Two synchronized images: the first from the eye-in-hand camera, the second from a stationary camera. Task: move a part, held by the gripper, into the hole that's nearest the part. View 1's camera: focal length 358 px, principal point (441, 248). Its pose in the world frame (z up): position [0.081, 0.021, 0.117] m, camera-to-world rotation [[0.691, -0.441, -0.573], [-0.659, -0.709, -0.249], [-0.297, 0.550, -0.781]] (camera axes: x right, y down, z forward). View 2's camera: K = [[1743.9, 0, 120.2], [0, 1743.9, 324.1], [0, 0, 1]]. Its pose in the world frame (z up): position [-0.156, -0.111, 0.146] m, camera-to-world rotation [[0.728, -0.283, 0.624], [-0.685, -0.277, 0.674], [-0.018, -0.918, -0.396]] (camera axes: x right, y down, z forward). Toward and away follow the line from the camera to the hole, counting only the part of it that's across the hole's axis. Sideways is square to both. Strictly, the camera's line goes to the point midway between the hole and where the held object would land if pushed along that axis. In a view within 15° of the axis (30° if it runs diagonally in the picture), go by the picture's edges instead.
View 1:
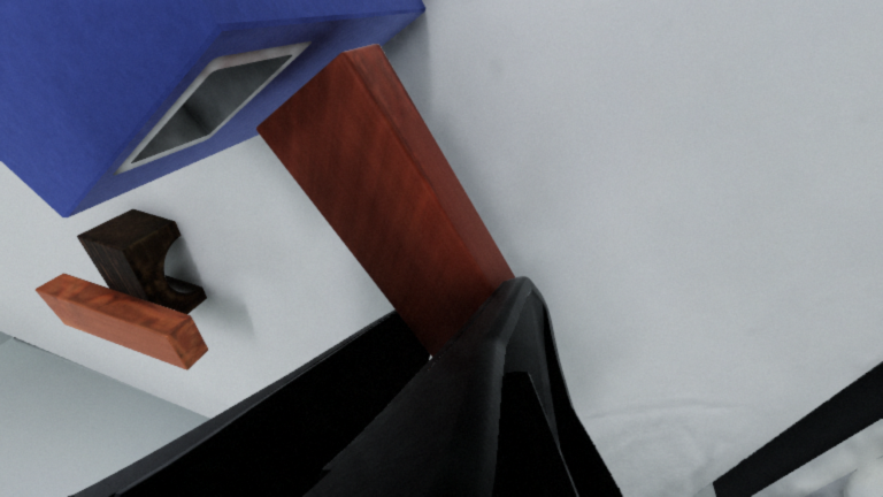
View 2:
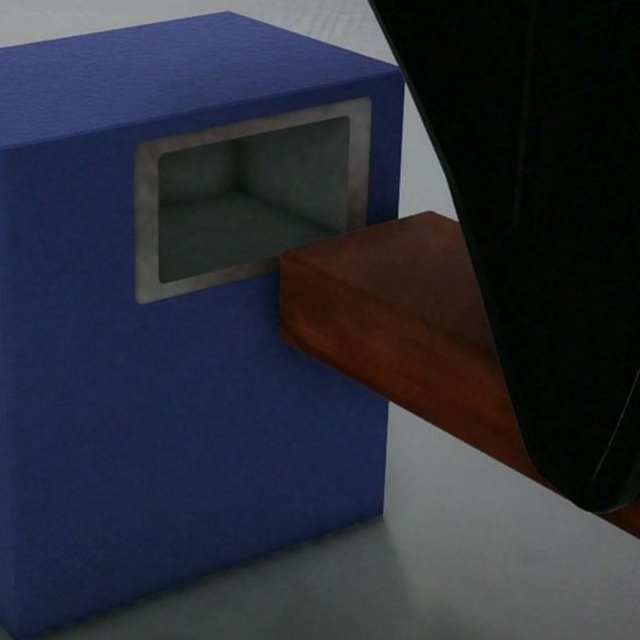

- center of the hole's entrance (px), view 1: (210, 110)
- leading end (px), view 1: (314, 86)
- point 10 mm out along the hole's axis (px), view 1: (246, 155)
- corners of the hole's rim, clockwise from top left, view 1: (213, 70), (294, 53), (209, 134), (129, 164)
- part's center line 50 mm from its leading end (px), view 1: (438, 269)
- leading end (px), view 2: (354, 273)
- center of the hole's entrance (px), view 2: (256, 198)
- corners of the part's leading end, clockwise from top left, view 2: (277, 249), (430, 207), (426, 296), (277, 341)
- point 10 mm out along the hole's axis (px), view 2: (297, 217)
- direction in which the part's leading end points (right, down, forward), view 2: [-0.53, -0.33, 0.78]
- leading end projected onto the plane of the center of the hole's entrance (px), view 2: (331, 262)
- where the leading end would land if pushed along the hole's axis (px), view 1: (296, 59)
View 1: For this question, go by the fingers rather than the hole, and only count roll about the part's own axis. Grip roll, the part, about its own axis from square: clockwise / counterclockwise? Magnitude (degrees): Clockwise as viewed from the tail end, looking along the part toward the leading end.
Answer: counterclockwise, 1 degree
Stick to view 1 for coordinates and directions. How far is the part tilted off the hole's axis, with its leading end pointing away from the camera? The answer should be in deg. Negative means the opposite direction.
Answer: 0
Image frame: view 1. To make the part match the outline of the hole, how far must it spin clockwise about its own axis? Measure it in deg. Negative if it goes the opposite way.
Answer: 1
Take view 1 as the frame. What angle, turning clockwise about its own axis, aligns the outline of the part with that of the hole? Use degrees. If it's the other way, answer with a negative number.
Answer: 1
